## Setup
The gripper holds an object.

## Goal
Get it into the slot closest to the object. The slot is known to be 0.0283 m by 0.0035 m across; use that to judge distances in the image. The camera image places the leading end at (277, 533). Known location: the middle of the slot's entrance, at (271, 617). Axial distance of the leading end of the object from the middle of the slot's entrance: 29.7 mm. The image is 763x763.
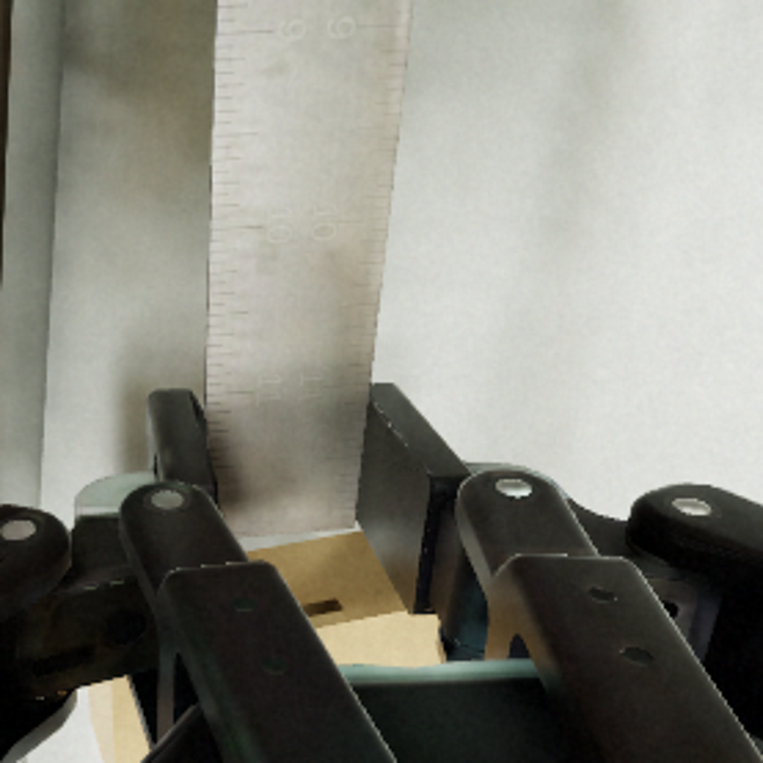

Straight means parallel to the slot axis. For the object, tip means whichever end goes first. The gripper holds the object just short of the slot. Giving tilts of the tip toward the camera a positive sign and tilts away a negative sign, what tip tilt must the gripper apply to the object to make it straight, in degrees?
-8°

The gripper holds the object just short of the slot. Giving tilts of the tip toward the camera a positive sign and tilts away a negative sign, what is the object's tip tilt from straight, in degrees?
+8°

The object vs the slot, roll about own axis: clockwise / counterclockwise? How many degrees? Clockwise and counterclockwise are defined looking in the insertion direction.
6 degrees clockwise

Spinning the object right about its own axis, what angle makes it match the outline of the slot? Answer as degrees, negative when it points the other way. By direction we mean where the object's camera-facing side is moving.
6

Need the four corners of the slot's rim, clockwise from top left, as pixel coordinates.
(198, 625), (336, 598), (344, 610), (203, 637)

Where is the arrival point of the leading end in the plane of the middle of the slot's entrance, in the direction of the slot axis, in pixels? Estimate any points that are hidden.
(266, 658)

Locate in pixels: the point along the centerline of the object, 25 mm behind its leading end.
(287, 395)

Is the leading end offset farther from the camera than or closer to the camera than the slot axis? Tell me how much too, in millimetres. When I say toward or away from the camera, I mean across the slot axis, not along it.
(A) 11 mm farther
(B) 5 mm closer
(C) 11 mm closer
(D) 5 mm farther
C

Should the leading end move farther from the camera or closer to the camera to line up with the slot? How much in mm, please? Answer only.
11 mm farther

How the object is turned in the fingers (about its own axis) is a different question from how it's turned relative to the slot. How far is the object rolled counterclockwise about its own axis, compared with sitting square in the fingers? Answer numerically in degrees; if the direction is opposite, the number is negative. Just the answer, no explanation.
5
